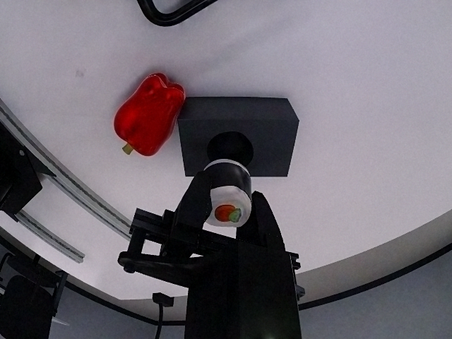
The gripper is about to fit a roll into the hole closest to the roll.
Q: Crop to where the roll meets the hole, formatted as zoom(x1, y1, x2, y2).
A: zoom(170, 110, 300, 240)
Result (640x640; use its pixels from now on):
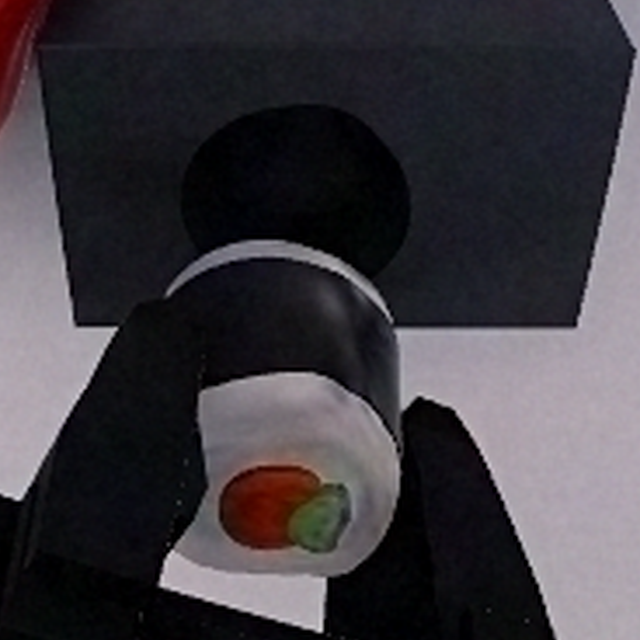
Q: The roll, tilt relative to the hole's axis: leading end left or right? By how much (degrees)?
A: 0.4° right
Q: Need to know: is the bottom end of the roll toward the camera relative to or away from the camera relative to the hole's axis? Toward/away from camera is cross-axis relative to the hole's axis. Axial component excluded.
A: away
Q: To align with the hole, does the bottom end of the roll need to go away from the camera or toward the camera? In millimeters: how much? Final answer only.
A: 1.4 mm toward
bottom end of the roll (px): (277, 328)
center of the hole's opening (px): (299, 206)
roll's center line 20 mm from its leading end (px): (276, 433)
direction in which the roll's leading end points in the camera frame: [0.01, -0.65, 0.76]
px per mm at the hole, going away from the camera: 5.0
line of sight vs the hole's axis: 36.7°
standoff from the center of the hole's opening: 26.8 mm
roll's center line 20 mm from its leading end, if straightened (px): (277, 433)
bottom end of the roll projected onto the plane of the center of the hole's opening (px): (277, 214)
